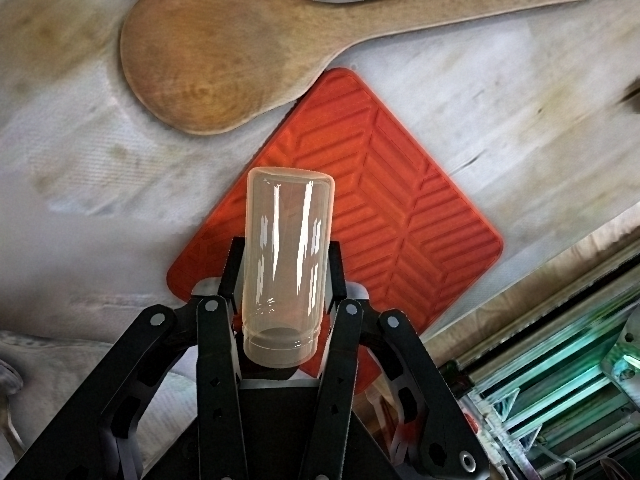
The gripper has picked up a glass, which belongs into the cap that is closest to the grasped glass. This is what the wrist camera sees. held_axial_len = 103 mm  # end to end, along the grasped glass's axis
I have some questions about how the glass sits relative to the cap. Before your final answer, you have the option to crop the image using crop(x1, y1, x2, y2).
crop(150, 140, 490, 480)
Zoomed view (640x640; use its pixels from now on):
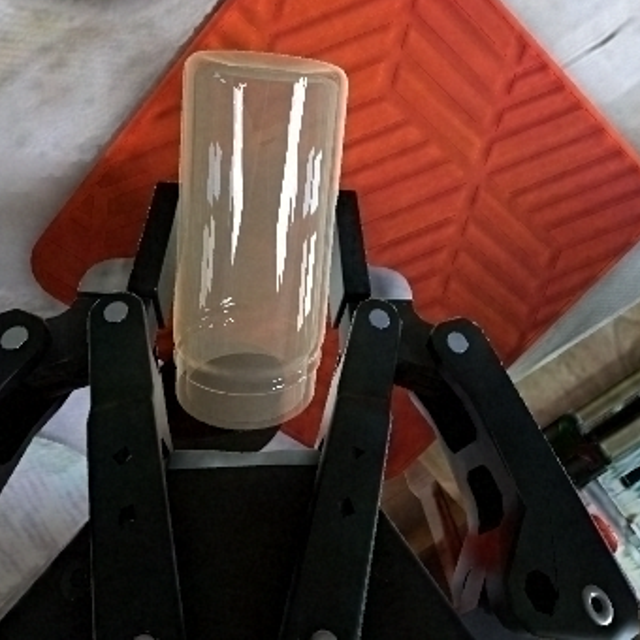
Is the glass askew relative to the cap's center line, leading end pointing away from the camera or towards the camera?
Towards
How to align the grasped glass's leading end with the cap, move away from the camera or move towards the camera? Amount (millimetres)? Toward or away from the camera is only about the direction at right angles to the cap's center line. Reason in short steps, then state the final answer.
Leading end at [246, 383], cap at [215, 383]
Gap along the axis ≈ 7.4 mm
Pushed straight in, it lands at [248, 402]
Its miss has a component of 24.0 px towards the camera
Scale that way ≈ 2.04 px/mm
Offset = 24.0 / 2.04 = 11.8 mm
Answer: Away, 11.8 mm
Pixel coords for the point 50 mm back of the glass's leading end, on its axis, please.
[256, 236]
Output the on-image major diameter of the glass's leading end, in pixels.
138 px
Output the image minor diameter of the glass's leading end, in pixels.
81 px
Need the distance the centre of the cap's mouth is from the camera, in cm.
17.7 cm
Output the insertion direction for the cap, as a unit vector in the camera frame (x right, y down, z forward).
[0.01, 0.96, 0.29]
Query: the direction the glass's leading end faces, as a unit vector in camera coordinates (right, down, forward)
[-0.09, 0.98, 0.15]
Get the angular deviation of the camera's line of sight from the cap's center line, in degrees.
51°
